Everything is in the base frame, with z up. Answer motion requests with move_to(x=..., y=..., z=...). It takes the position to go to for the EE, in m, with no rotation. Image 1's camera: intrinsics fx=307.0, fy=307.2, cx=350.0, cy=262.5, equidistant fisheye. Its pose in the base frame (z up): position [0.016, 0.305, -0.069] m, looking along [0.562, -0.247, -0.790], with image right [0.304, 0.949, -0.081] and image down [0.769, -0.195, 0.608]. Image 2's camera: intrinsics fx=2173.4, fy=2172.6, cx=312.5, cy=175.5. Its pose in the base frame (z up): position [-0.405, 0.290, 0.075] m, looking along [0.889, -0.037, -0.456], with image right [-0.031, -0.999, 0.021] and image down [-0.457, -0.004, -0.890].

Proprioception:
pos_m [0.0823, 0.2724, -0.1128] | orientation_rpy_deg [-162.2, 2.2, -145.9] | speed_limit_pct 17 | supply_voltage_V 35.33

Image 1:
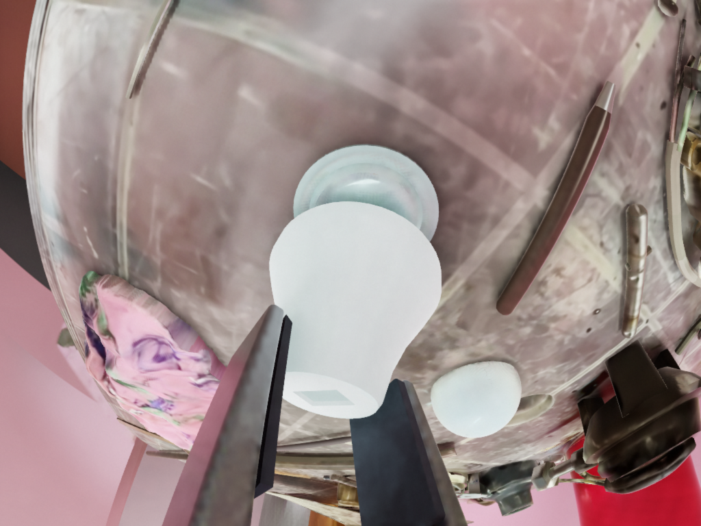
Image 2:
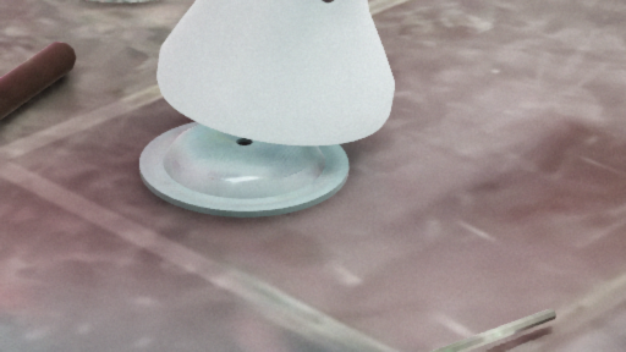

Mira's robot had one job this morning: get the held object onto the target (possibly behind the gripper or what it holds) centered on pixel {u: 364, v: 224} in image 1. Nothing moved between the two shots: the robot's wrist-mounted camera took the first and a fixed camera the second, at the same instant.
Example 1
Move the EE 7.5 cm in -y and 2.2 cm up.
move_to(x=0.0823, y=0.1974, z=-0.0908)
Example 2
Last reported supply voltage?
35.33 V
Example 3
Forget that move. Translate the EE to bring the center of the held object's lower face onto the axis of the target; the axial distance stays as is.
move_to(x=0.0674, y=0.2795, z=-0.1128)
